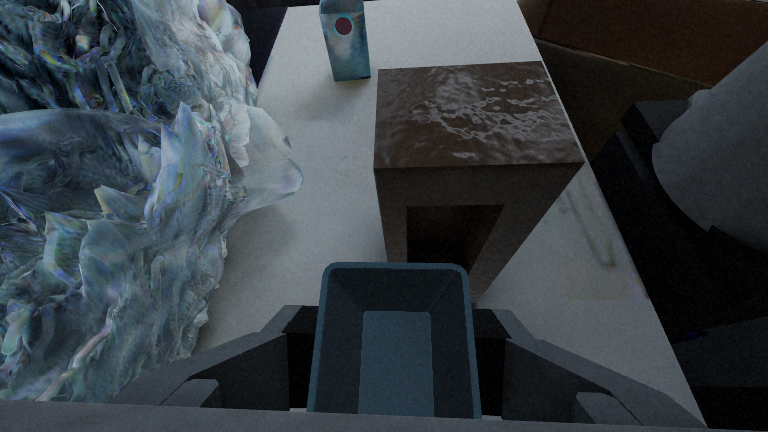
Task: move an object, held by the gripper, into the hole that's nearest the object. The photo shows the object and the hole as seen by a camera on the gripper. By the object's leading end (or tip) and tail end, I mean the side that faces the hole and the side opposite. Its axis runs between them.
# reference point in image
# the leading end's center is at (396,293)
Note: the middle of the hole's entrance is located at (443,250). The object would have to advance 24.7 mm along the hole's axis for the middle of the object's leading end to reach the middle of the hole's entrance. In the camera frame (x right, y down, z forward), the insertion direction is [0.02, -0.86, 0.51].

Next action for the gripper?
Tilt the object's tail end 6 degrees nearer to the camera, pivoting on its leading end. Shift the object 17.8 mm to the right and 23.8 mm further from the camera. Then guide it straight in.
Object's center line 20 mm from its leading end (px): (395,364)
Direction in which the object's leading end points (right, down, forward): [0.03, -0.90, 0.43]
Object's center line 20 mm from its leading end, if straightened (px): (396,364)
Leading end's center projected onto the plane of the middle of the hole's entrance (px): (396,224)
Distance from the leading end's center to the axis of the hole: 29.7 mm
